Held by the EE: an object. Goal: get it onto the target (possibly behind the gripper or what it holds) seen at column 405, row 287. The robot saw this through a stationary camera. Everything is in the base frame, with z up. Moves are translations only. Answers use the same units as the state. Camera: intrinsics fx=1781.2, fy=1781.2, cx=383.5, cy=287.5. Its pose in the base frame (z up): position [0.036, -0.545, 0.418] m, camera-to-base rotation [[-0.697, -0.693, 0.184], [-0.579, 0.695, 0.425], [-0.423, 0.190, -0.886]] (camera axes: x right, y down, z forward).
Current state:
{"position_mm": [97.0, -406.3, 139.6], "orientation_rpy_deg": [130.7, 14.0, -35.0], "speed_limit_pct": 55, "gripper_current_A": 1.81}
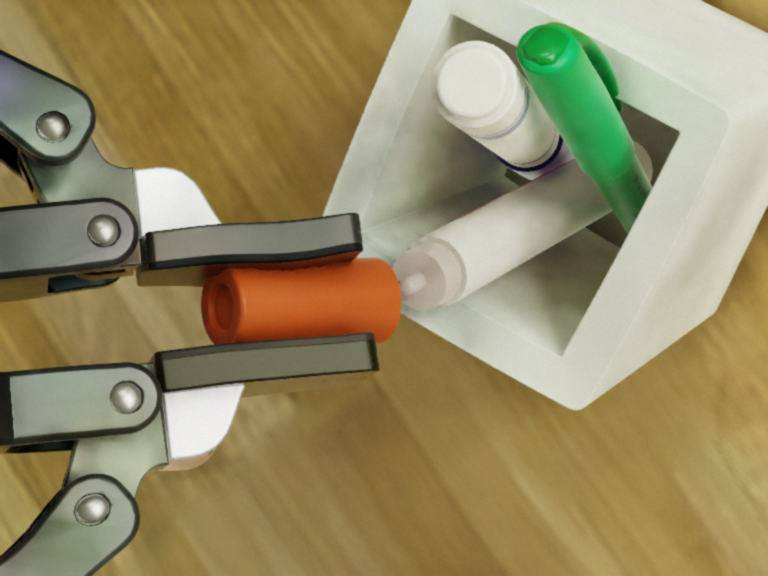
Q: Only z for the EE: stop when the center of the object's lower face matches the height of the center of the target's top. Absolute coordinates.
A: [97.0, -406.3, 127.3]
